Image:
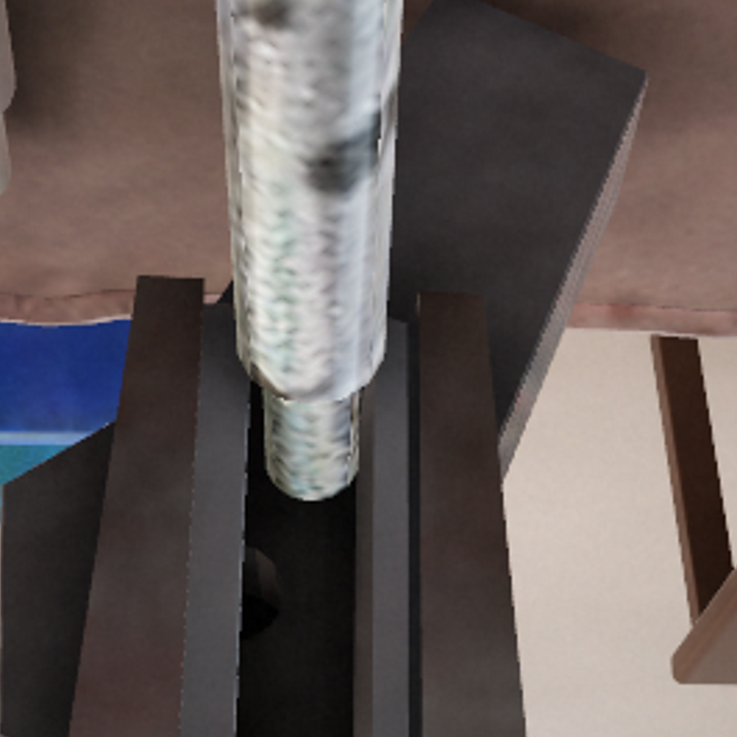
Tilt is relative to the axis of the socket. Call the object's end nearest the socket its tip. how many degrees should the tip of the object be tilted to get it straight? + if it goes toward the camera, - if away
-9°

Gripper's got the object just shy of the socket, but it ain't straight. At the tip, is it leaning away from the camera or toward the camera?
Toward

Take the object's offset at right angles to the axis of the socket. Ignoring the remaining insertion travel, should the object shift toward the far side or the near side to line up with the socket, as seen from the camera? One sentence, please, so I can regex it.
It should shift toward the near side.

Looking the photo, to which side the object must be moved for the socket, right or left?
Left

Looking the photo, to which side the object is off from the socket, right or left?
Right

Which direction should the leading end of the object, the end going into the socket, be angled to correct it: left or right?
right
